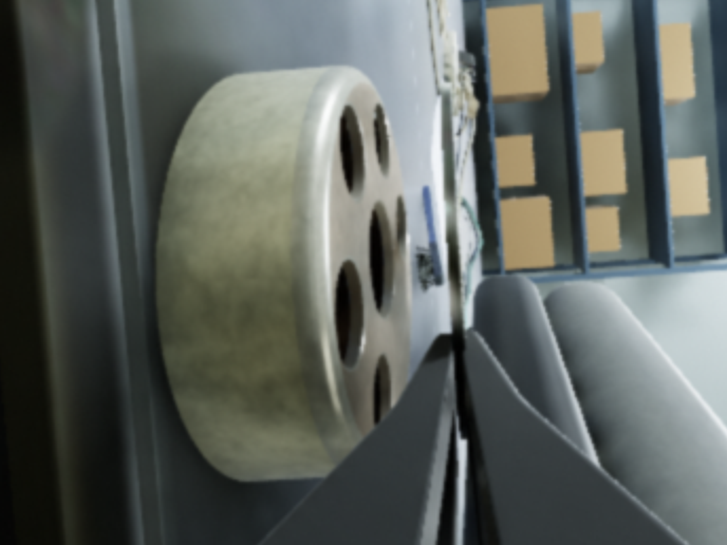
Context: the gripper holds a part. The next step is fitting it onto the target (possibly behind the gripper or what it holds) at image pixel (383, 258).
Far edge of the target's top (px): [411, 256]
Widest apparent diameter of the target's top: 392 px
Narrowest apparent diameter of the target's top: 86 px
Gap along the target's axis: 18.8 mm
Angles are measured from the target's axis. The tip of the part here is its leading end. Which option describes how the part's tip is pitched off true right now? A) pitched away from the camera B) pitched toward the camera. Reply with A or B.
B
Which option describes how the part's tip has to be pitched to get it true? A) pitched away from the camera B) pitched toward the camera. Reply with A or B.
A
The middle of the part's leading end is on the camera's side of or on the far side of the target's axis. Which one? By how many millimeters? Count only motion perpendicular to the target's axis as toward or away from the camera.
Hard to tell from this view: probably between 7.0 mm to the camera's side and 6.0 mm to the far side. A closer look or another angle would help.
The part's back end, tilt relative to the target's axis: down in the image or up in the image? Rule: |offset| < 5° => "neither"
neither
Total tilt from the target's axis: 3.2°
